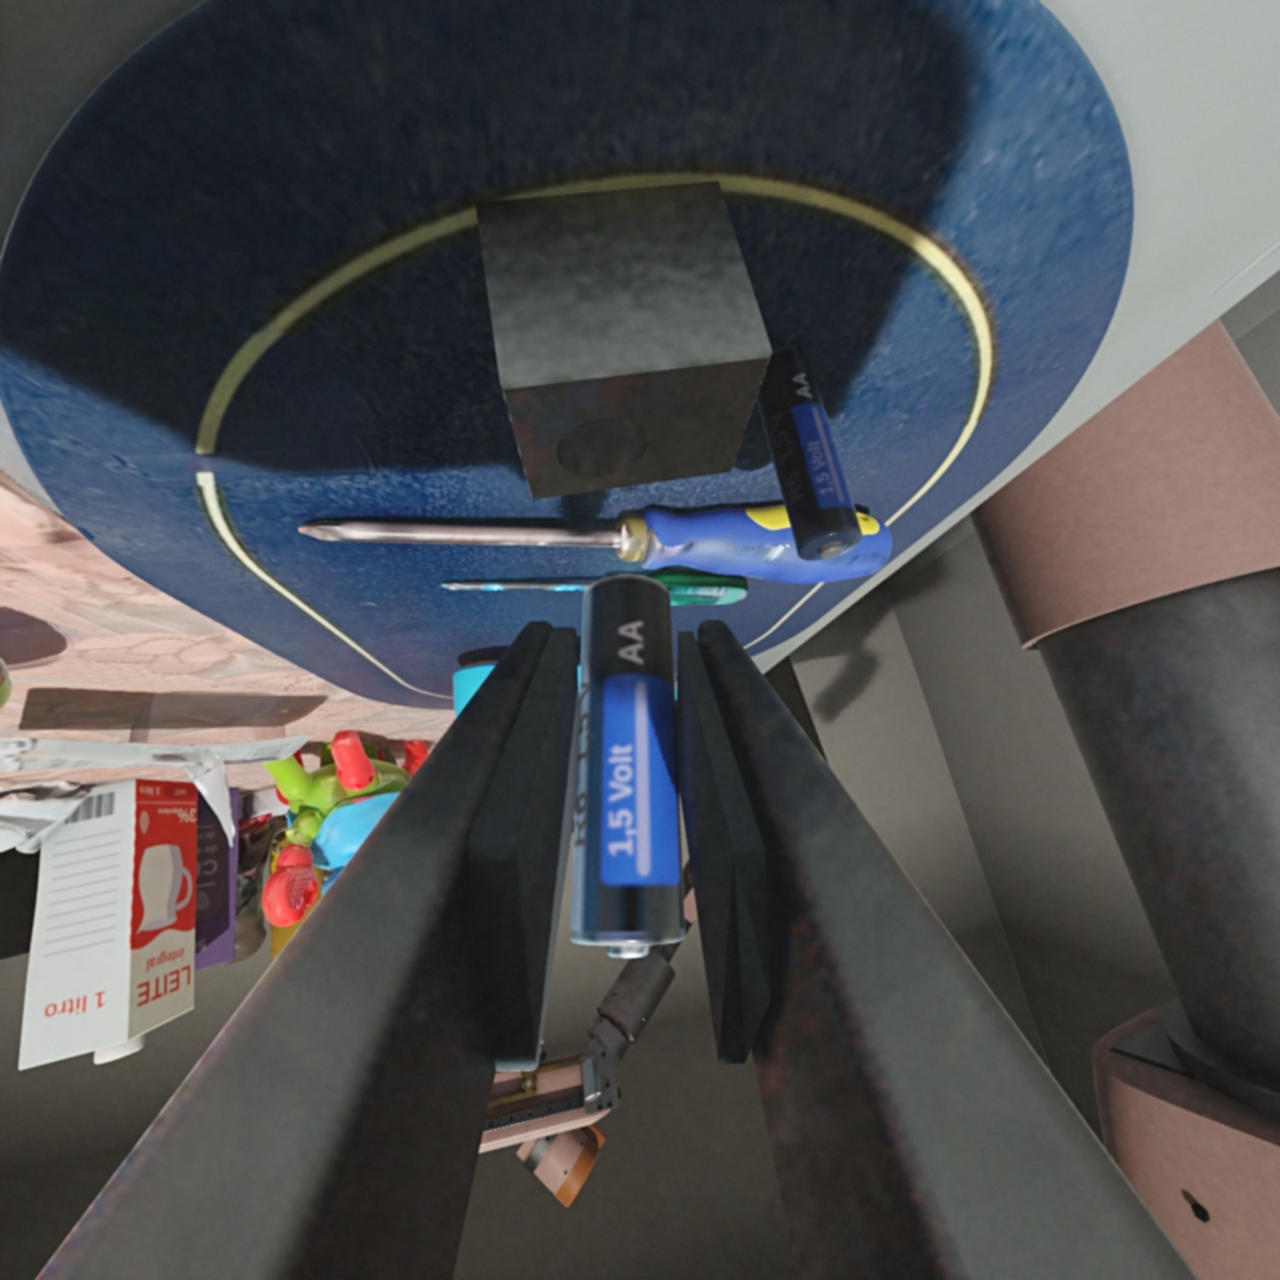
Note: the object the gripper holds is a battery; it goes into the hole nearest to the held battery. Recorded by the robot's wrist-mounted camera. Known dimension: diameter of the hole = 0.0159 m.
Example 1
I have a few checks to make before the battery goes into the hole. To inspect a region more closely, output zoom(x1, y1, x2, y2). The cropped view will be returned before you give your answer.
zoom(280, 310, 1000, 1030)
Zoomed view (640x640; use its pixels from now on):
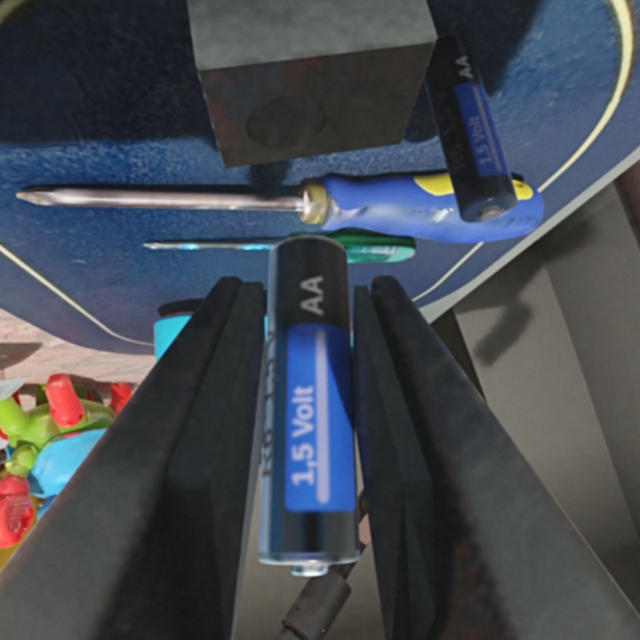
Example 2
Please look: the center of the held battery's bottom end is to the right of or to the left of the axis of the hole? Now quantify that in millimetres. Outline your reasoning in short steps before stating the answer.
Leading end at (308, 253), hole at (286, 124)
Gap along the axis ≈ 26.5 mm
Pushed straight in, it lands at (284, 129)
Its miss has a component of 3.2 px to the left
Scale that way ≈ 5.14 px/mm
Offset = 3.2 / 5.14 = 0.6 mm
Answer: left, 0.6 mm
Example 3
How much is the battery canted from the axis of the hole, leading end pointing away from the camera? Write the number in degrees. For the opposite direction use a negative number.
10
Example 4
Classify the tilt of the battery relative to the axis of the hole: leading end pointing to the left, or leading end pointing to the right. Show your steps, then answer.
Leading end at (308, 253)
50 mm back along its center line: (309, 570)
If it were straight, that would be at (366, 555)
The difference has a component of 55.5 px to the left
At about 6.92 px/mm, that's 55.5 / 6.92 = 8.0 mm
Its rear end leans asin(8.0 / 50) = 9° that way, so its leading end points to the right
Answer: right
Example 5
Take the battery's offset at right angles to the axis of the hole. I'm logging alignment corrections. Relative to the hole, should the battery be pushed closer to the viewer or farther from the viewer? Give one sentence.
It should be pushed closer to the viewer.
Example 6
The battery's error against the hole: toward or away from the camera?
Away
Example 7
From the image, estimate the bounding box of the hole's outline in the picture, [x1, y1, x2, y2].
[245, 96, 326, 148]
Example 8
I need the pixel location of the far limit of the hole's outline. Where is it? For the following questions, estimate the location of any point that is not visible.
(291, 147)
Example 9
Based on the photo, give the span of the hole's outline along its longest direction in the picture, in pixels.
82 px
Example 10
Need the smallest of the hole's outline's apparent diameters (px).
51 px
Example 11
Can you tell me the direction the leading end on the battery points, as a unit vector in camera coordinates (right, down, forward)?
[-0.01, -0.90, 0.43]
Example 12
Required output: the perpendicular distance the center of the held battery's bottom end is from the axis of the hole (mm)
1.6 mm
